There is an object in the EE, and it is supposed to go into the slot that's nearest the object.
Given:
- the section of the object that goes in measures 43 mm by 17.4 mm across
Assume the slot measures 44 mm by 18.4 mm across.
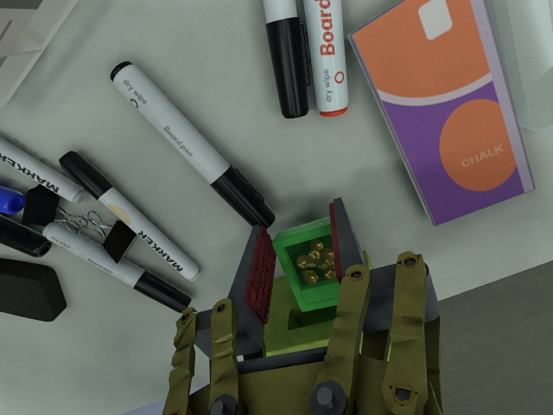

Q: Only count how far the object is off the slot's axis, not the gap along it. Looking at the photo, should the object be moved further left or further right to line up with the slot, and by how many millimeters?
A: Further left, 13.5 mm
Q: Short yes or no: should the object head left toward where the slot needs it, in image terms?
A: Yes
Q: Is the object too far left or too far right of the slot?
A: right
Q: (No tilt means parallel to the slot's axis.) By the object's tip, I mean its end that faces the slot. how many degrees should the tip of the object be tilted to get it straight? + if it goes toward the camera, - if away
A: -8.4°
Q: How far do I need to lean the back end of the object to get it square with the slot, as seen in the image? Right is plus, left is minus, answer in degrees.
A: -7.4°
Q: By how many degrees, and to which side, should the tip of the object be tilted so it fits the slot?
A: 7.4° to the right
